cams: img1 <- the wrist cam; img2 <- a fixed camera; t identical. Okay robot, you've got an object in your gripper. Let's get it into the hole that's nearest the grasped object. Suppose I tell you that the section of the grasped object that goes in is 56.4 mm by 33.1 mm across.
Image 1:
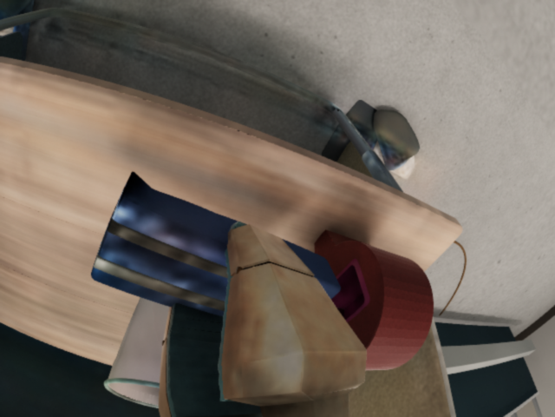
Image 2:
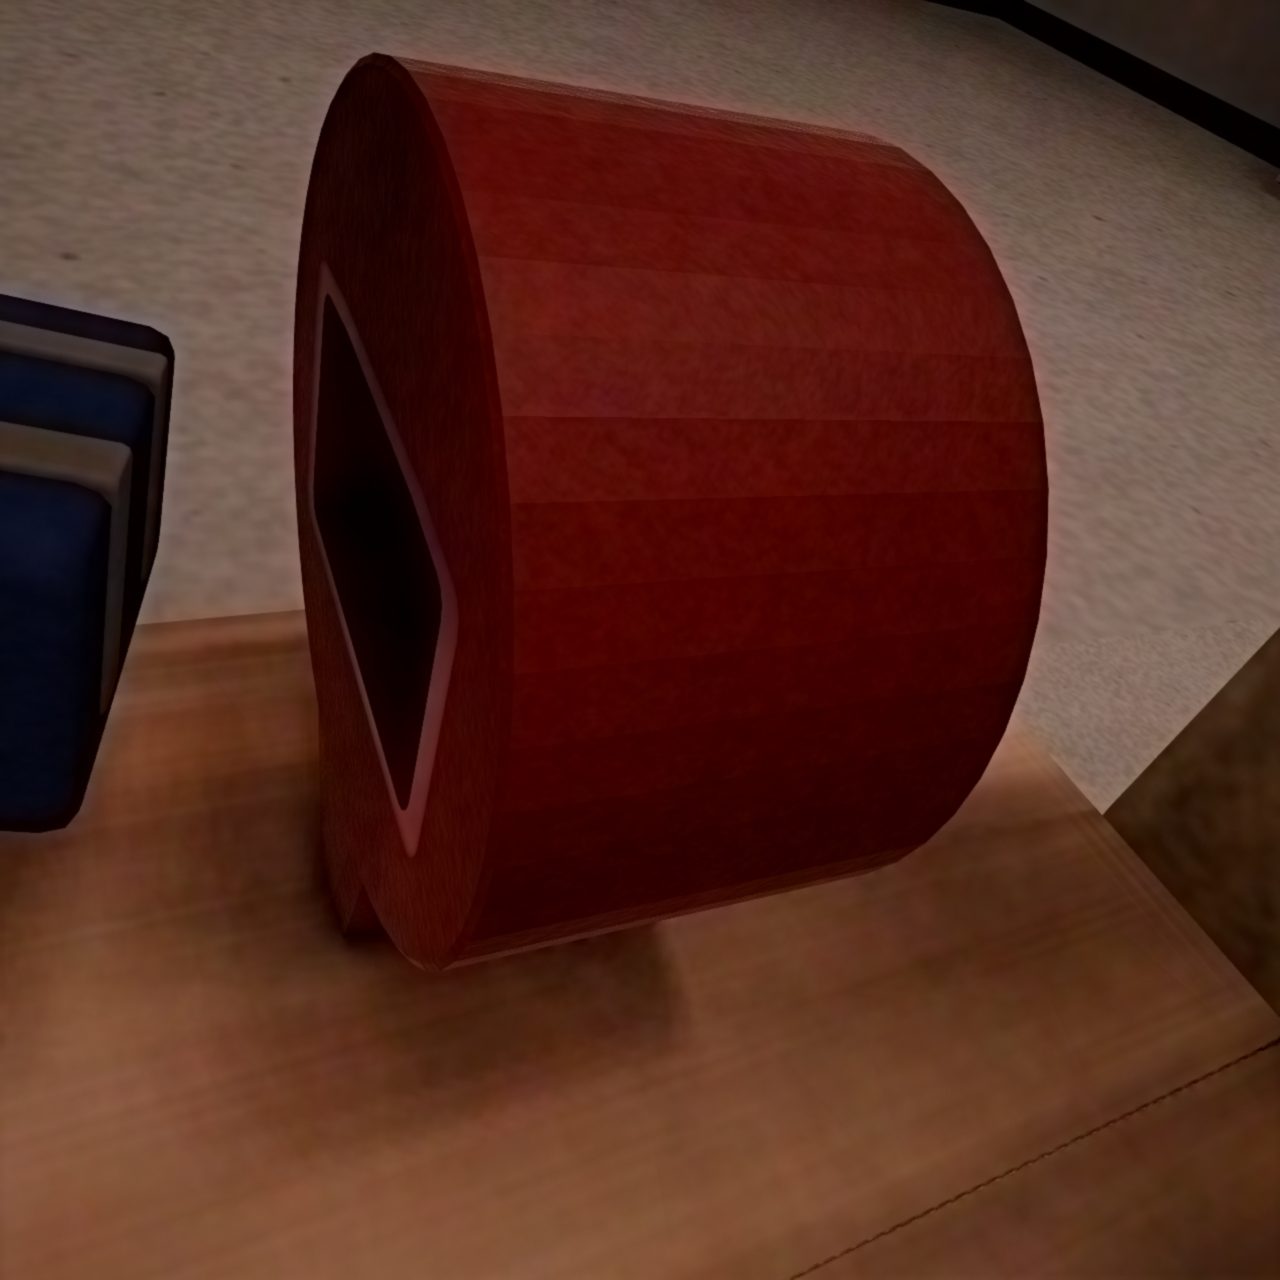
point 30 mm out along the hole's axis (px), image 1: (301, 297)
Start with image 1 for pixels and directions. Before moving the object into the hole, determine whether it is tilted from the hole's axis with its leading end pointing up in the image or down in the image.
down
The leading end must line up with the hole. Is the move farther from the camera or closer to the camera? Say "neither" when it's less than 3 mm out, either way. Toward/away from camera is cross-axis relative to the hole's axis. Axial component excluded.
neither
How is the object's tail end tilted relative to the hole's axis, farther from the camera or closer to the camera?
closer
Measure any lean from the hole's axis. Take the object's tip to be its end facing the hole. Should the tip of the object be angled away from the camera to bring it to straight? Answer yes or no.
no
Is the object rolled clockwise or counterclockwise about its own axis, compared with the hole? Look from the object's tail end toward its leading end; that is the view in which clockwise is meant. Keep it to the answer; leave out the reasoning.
counterclockwise
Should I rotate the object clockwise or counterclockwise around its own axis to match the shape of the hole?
clockwise
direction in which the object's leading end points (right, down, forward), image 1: [0.76, 0.40, 0.51]
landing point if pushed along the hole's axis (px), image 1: (335, 303)
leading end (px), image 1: (308, 298)
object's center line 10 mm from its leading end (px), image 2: (31, 533)
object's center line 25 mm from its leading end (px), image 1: (281, 290)
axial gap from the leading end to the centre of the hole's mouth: 23.8 mm
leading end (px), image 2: (137, 549)
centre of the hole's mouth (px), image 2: (363, 535)
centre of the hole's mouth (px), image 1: (335, 304)
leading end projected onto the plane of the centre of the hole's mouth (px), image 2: (363, 540)
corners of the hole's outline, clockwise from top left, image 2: (325, 276), (446, 586), (405, 826), (312, 504)
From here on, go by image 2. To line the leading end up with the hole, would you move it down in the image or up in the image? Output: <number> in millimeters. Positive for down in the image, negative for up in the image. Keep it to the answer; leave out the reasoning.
-0.5
